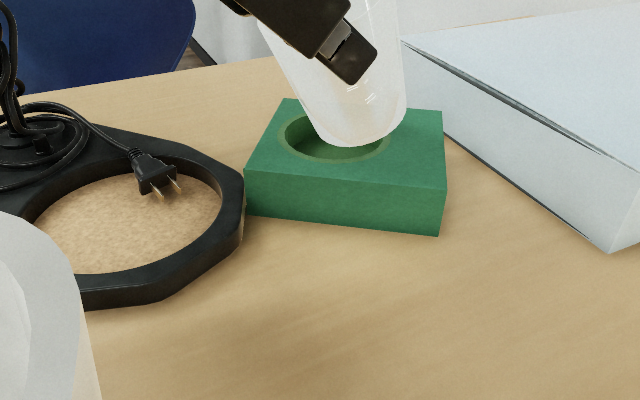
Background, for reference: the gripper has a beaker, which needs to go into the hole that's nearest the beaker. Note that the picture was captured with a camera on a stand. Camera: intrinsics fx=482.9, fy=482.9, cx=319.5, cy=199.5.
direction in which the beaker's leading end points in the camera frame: [0.30, 0.63, 0.72]
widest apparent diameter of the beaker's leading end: 95 px
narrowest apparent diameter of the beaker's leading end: 59 px
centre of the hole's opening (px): (333, 133)
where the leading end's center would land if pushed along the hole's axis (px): (358, 138)

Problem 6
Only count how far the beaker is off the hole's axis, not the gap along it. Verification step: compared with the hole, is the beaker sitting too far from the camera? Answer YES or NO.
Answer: NO

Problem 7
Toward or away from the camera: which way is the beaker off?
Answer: Toward the camera
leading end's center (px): (359, 113)
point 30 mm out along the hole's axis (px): (335, 91)
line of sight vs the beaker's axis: 52 deg
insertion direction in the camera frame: [-0.01, 0.81, 0.59]
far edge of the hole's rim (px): (335, 112)
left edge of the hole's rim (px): (284, 131)

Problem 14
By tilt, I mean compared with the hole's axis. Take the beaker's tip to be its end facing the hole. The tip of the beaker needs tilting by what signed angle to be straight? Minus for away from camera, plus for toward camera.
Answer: +14°

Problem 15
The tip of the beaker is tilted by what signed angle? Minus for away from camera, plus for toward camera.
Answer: -14°

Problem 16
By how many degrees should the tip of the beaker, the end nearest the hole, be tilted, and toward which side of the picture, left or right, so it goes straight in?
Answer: 17° to the left

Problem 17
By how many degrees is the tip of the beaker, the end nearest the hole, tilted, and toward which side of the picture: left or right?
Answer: 17° to the right
